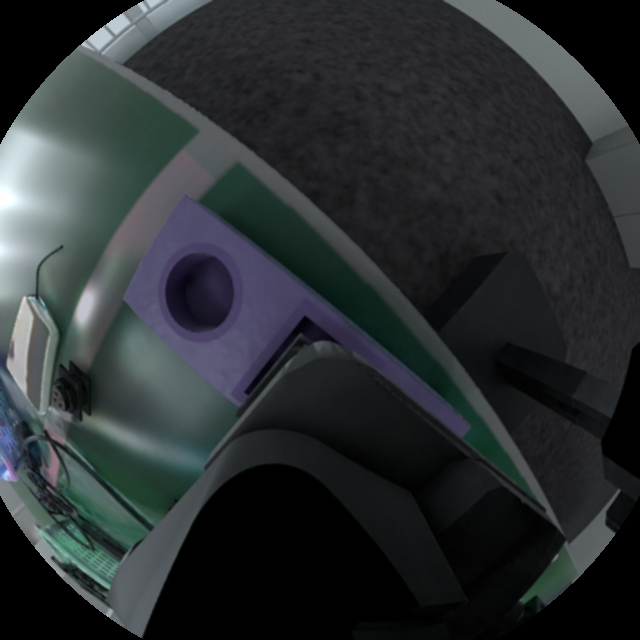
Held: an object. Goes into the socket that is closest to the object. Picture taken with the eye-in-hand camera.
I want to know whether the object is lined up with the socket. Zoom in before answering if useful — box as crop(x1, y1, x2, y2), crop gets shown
crop(220, 220, 450, 450)
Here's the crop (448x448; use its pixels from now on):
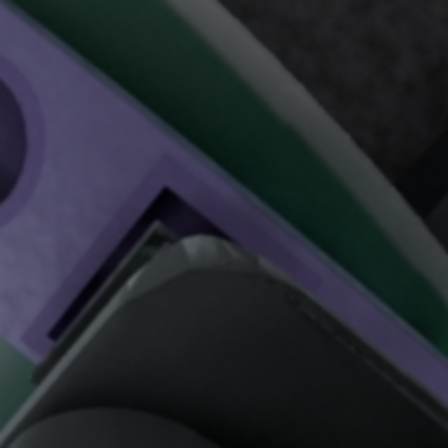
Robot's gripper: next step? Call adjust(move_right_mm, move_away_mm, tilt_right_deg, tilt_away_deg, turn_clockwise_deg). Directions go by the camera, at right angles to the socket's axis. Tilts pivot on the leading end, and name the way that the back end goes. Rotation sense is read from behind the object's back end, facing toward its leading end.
adjust(1.3, -5.3, -14, -3, -1)
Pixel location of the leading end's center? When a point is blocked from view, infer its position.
(154,344)
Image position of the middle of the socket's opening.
(165,315)
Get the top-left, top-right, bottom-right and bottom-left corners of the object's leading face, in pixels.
(156,219), (277,309), (154,440), (30,373)
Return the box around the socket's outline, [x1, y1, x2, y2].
[45, 184, 294, 423]
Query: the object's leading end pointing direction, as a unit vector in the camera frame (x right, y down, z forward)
[-0.21, -0.24, 0.95]
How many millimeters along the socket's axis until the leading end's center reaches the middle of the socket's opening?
8.0 mm
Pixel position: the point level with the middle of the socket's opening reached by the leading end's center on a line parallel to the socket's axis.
(157,331)
